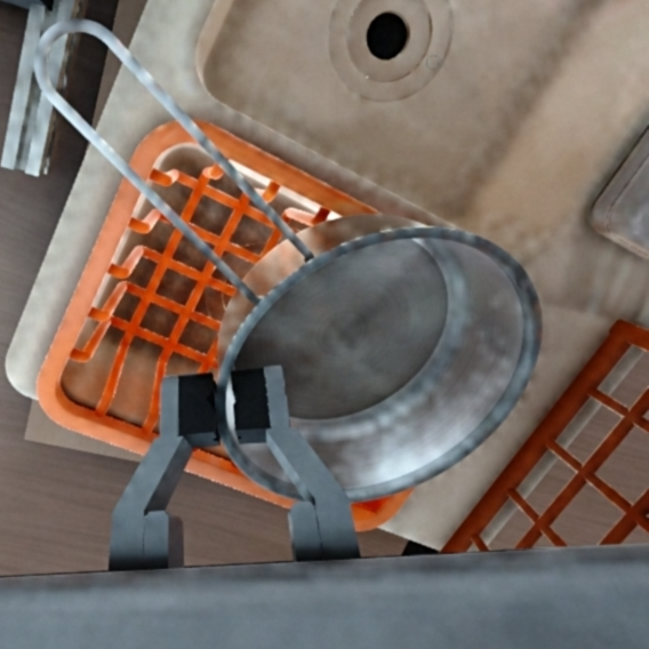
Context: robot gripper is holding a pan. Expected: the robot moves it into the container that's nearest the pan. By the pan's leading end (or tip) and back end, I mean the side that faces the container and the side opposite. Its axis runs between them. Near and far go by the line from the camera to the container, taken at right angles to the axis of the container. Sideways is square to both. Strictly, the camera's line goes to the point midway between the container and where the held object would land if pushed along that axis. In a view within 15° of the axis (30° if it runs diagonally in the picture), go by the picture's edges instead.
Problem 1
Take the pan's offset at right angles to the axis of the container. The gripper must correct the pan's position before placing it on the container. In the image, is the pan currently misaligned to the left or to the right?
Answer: To the right

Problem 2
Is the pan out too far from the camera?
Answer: No

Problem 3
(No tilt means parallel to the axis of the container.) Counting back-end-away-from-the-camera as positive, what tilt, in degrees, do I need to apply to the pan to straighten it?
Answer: -10 degrees

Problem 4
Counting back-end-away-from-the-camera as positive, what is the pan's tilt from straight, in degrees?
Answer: 10 degrees

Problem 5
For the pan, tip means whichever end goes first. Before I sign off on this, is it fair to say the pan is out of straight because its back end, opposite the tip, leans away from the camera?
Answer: Yes
